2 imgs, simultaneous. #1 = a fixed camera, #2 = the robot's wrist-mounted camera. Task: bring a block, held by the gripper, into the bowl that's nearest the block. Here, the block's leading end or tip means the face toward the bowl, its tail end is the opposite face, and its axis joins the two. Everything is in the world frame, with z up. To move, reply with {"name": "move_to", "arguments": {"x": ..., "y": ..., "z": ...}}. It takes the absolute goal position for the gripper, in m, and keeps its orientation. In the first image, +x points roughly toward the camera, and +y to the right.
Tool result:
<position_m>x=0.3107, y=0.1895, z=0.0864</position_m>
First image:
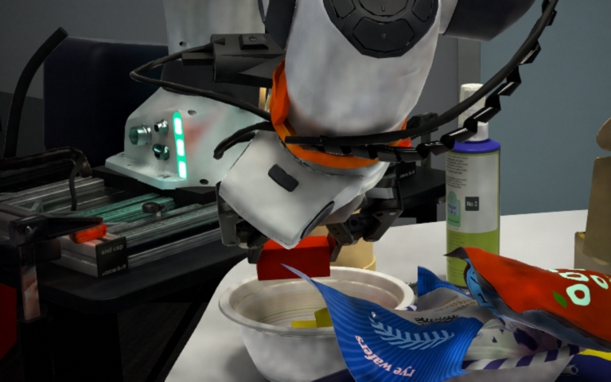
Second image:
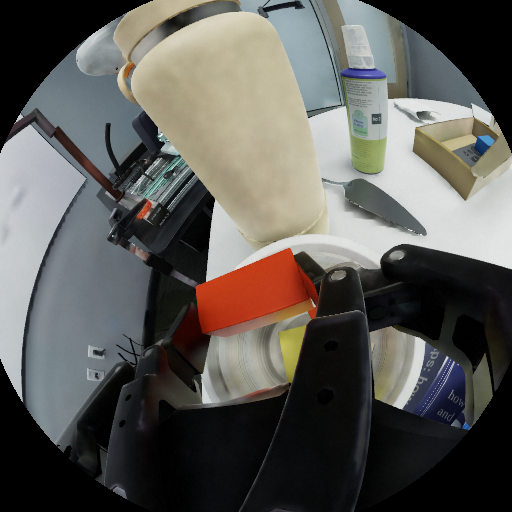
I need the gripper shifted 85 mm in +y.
{"name": "move_to", "arguments": {"x": 0.3107, "y": 0.2745, "z": 0.0864}}
